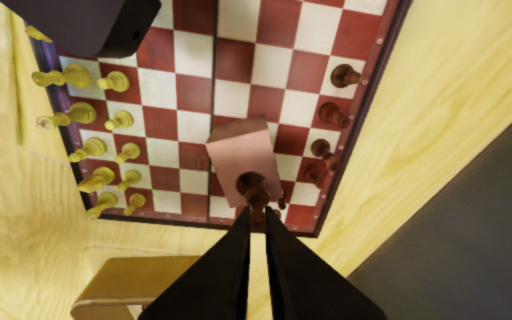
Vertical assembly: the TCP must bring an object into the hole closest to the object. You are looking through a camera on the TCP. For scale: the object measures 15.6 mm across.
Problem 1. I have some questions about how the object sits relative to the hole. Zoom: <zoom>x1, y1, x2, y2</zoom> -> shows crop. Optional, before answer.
<zoom>220, 160, 320, 260</zoom>
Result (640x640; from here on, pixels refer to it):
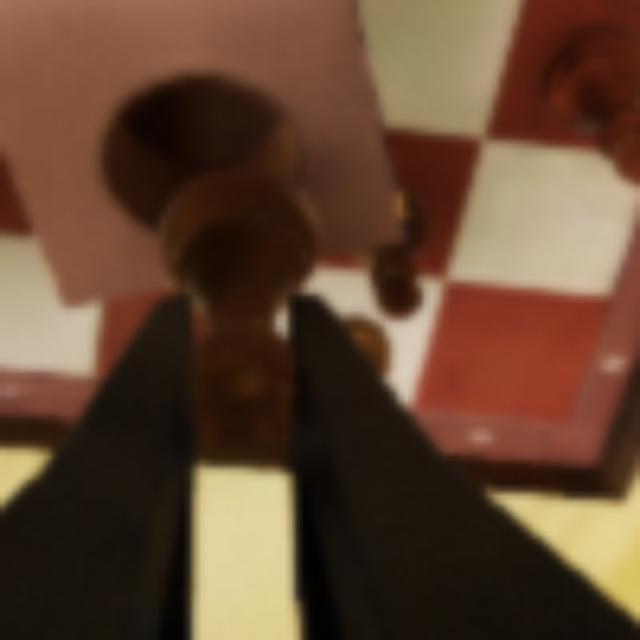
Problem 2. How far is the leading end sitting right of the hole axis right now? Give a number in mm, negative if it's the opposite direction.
+4
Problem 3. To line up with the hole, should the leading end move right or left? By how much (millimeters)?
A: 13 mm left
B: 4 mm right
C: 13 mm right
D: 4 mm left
D
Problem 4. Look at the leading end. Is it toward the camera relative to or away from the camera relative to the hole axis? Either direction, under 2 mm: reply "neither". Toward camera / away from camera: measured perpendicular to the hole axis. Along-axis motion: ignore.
Away
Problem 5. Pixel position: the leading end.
[239, 230]
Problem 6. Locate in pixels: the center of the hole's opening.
[199, 161]
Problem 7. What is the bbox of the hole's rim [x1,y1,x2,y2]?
[101, 76, 297, 240]
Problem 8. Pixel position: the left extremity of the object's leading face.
[161, 231]
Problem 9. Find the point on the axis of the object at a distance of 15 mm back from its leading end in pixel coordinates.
[241, 331]
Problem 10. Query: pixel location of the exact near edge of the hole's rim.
[198, 76]
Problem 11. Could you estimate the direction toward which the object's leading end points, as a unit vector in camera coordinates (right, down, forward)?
[-0.01, -0.43, 0.90]
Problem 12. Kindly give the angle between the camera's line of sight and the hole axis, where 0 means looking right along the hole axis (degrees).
34 degrees
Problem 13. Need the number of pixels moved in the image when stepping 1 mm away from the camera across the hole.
7.9
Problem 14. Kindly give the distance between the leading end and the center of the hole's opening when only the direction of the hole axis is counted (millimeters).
8 mm
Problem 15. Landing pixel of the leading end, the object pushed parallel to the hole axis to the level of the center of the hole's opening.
[237, 182]
